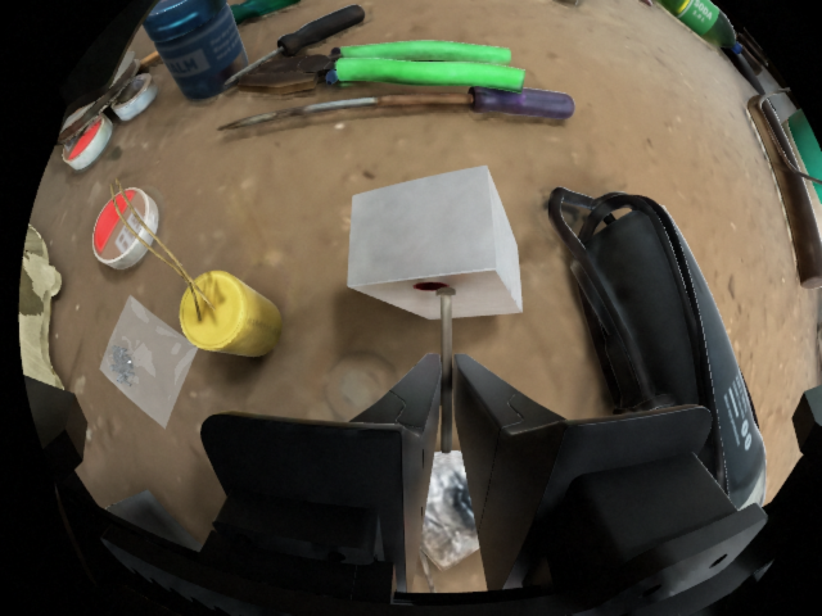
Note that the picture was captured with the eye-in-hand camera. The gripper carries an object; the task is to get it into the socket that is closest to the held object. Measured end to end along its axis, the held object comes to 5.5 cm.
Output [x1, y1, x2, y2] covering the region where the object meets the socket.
[350, 250, 500, 400]
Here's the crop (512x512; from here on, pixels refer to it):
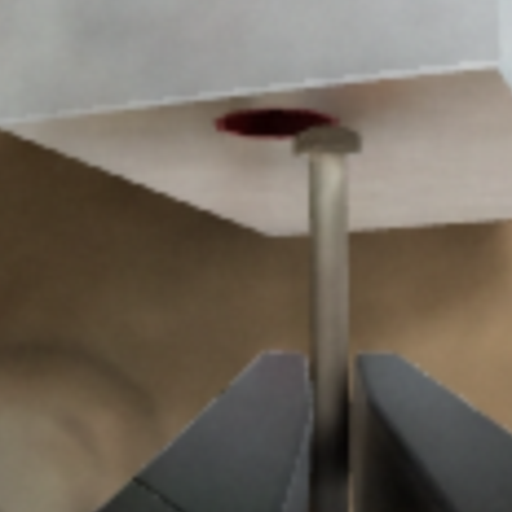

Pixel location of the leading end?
(326, 129)

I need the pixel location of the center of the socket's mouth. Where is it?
(276, 124)

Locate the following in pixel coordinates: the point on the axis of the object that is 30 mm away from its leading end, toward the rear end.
(330, 435)

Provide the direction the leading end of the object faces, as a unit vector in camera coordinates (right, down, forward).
[0.00, -0.98, 0.18]

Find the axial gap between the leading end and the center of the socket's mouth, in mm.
2 mm

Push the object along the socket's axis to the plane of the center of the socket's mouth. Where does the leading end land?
(326, 111)

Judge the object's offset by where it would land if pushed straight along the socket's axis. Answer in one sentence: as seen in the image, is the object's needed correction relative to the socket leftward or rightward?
Its needed correction is leftward.

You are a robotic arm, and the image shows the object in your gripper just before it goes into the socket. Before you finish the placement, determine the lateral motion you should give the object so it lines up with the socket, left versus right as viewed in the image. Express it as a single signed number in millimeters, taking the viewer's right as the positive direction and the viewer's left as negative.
-5 mm

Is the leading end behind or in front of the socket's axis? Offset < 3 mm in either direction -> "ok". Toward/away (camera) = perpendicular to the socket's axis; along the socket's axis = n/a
in front

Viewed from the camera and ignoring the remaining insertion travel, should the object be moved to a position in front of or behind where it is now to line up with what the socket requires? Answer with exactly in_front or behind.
behind
